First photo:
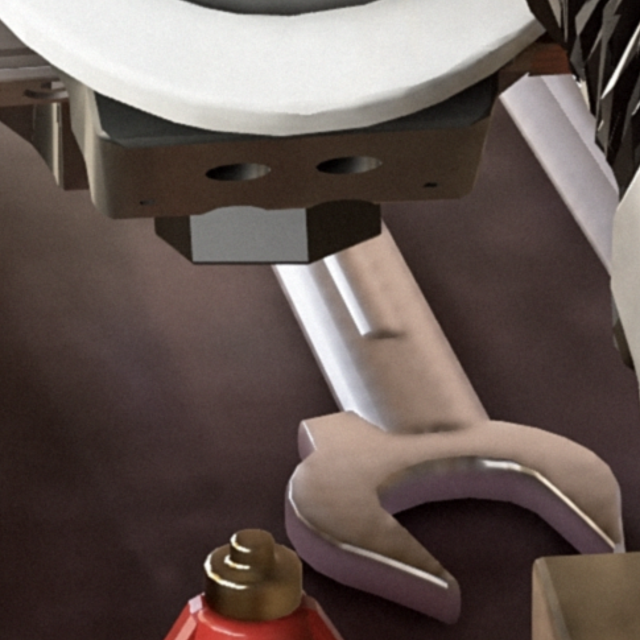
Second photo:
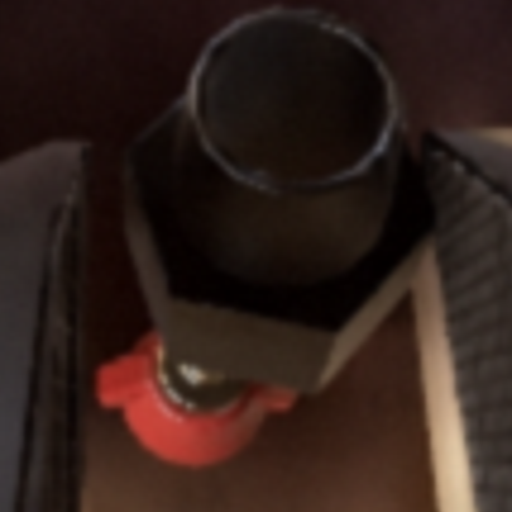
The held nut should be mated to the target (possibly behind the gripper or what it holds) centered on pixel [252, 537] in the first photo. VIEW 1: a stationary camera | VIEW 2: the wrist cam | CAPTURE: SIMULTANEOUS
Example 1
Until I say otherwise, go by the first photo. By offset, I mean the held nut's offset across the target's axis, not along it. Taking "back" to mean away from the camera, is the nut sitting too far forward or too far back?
too far back
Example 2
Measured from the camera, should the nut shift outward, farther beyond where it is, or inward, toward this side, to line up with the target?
Inward
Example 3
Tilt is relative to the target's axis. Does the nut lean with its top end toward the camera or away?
away
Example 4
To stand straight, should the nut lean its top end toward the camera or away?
toward
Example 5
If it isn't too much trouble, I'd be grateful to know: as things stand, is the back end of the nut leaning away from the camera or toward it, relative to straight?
Away
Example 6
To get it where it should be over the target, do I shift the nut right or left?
left
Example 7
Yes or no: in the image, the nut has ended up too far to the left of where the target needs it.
No
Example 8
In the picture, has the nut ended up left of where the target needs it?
No
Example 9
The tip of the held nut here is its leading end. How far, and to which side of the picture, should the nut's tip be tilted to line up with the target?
2° to the left
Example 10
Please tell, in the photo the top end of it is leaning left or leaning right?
left
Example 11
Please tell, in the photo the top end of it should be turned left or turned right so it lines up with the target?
right
